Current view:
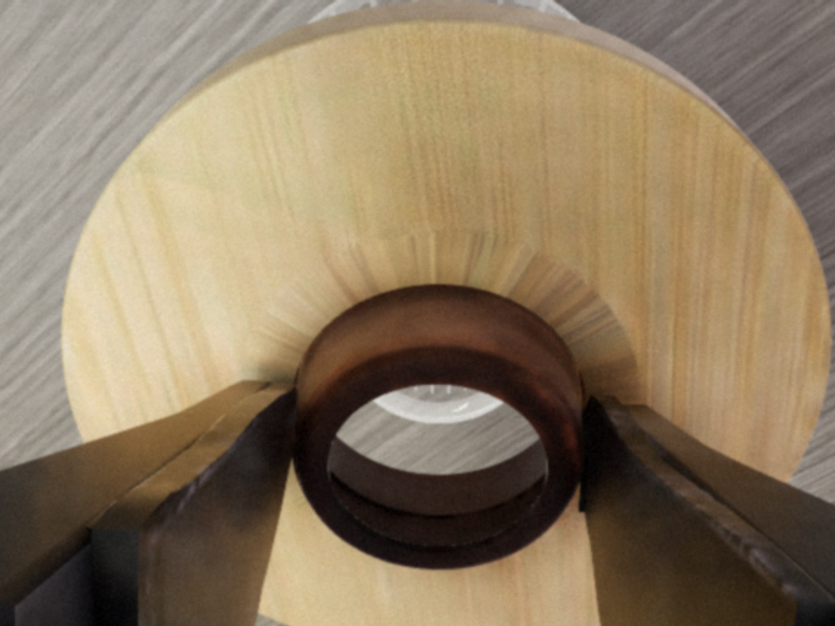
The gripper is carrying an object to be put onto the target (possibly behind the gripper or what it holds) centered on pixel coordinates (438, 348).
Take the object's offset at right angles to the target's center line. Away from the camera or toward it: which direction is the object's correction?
Toward the camera.

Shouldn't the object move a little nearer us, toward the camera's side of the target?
Yes

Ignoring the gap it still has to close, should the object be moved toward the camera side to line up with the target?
Yes
